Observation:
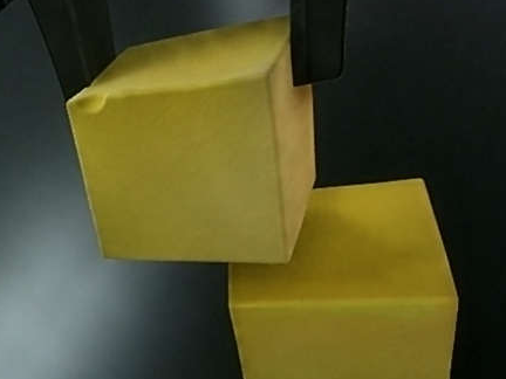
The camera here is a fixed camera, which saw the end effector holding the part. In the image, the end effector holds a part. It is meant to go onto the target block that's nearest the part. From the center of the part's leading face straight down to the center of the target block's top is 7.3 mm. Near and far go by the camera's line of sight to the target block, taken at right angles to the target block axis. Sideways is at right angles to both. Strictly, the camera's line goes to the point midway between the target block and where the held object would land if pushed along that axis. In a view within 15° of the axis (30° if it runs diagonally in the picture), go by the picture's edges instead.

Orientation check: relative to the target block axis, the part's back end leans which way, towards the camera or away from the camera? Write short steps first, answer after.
If it were straight, the part would be seen about 50° from end-on
It's seen about 62° from end-on
Its back end leans 62 - 50 = 12° away from the camera, so its bottom points towards the camera
So: Away

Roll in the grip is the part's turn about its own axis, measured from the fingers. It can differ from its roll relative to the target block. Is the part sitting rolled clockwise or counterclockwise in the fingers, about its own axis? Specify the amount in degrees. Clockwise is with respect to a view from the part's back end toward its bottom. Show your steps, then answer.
Across its bottom, its midline runs from (127, 220) to (305, 217)
Square in the fingers, that would run from (124, 226) to (305, 210)
So it's rolled about 10° clockwise
So: Clockwise, 10°

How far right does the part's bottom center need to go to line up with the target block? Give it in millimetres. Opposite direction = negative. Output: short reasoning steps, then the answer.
Bottom at (208, 219), target block at (327, 238)
Gap along the axis ≈ 7.3 mm
Pushed straight on, it lands at (213, 244)
Its miss has a component of 113.9 px left
Scale that way ≈ 5.64 px/mm
Offset = 113.9 / 5.64 = 20.2 mm
So: +20.2

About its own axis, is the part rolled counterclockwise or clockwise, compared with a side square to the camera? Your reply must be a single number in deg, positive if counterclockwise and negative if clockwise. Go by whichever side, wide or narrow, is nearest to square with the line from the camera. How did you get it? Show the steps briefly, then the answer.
Across its bottom, its midline runs from (127, 220) to (305, 217)
Square to the camera, that would run from (123, 231) to (304, 205)
So it's rolled about 17° clockwise
So: -17

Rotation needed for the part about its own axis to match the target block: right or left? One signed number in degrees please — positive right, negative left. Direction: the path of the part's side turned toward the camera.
+9

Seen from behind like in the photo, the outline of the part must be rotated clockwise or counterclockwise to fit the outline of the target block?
counterclockwise
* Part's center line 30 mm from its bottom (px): (188, 79)
